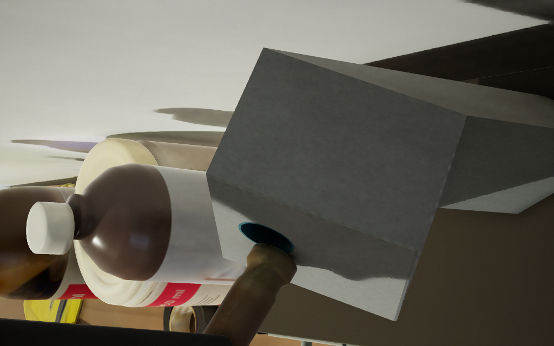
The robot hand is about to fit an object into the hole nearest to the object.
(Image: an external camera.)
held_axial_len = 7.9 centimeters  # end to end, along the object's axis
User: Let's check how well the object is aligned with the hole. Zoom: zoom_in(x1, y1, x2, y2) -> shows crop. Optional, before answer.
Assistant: zoom_in(170, 136, 380, 346)
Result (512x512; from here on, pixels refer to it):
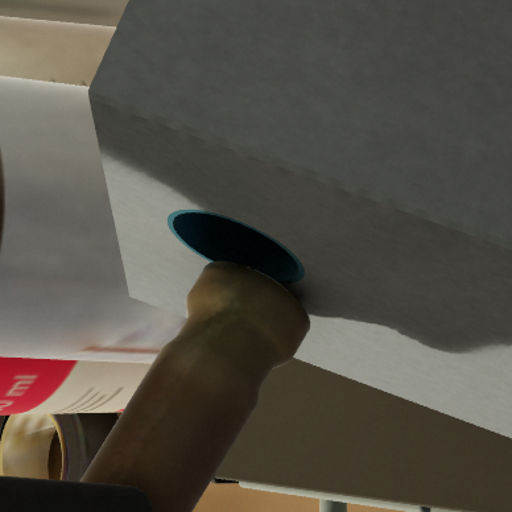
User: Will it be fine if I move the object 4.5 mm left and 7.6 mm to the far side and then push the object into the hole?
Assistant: No. That move goes the wrong way. Swing the object's back end 6 degrees right and 6 degrees to the far side, pivoting on its leading end. Shift the object 4.5 mm left and 7.6 mm to the near side. Then guide it straight in.
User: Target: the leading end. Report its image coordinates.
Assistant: (260, 291)
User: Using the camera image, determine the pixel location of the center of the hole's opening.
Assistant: (235, 247)
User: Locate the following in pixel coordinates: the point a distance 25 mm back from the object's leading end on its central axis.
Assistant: (157, 474)
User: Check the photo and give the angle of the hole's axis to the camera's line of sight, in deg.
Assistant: 72 degrees
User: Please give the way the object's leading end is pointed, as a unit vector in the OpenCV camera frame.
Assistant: [0.45, -0.77, 0.45]
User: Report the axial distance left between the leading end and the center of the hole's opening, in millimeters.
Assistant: 1.2 mm
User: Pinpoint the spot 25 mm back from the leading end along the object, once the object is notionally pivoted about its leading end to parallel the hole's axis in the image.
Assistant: (177, 491)
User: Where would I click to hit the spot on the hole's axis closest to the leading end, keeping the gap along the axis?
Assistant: (231, 256)
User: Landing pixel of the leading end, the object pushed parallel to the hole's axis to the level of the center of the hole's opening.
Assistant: (264, 281)
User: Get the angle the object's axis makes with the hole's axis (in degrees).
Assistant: 9 degrees
